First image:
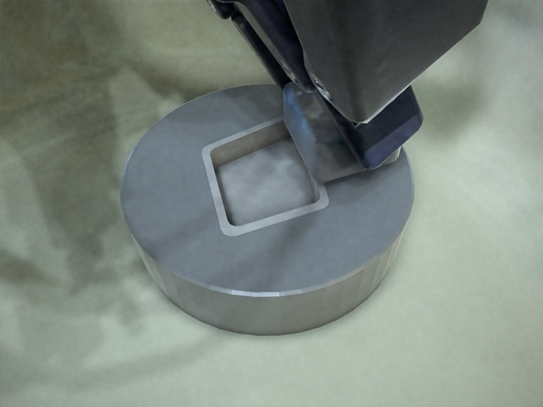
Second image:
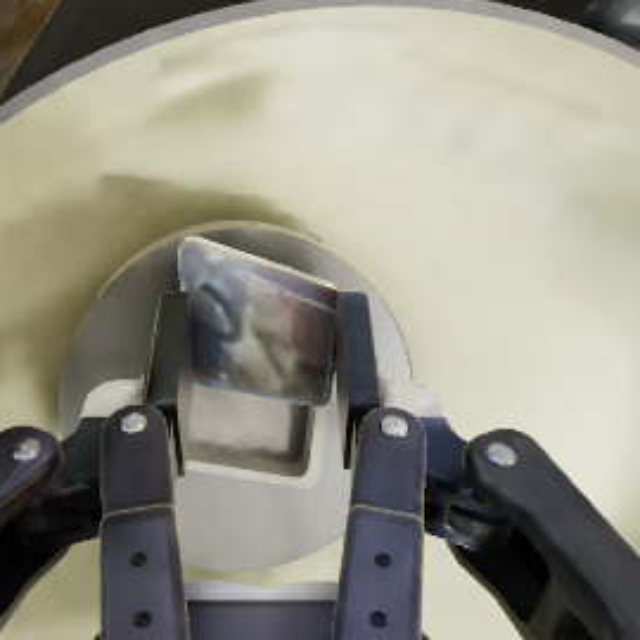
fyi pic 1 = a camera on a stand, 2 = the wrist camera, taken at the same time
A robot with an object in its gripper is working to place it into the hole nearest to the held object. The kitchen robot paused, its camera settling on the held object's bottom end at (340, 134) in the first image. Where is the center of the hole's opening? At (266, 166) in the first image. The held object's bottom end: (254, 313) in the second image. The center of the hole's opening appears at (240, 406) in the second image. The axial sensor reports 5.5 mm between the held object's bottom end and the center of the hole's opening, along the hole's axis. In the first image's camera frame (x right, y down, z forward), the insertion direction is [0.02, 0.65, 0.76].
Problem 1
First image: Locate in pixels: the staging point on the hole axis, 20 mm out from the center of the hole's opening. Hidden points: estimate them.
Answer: (265, 118)
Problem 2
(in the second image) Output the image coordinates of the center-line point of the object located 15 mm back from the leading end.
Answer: (255, 326)
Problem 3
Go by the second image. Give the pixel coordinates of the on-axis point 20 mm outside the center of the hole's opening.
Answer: (245, 434)
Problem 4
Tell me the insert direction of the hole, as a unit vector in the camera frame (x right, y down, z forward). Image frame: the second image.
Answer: [-0.09, -0.14, 0.99]
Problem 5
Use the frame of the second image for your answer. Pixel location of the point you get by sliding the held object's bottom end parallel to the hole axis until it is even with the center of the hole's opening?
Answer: (252, 309)
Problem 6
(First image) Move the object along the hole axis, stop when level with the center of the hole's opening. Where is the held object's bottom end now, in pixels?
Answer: (339, 146)
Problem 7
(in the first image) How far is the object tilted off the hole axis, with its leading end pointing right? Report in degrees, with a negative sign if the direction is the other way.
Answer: 1.4
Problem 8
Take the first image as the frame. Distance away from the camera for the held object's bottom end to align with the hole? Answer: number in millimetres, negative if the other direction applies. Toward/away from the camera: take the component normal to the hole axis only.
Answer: -11.5
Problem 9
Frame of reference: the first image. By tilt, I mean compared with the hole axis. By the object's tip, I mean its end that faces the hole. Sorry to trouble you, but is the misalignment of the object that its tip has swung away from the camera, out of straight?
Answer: No
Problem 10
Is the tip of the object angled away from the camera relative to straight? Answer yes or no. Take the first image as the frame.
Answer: no
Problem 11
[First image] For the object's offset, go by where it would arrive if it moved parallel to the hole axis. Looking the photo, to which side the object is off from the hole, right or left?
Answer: Right
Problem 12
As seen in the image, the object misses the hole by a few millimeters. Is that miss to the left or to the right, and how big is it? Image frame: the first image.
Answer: To the right, 24.5 mm
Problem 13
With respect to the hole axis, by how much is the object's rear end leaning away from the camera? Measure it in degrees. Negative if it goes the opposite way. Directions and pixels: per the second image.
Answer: -1.3
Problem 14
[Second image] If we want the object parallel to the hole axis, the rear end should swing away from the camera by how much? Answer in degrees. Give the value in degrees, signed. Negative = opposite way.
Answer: 1.3
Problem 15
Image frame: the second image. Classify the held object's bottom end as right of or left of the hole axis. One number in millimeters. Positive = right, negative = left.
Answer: 9.7
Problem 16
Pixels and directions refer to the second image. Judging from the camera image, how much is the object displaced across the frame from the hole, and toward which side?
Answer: 9.7 mm toward the right
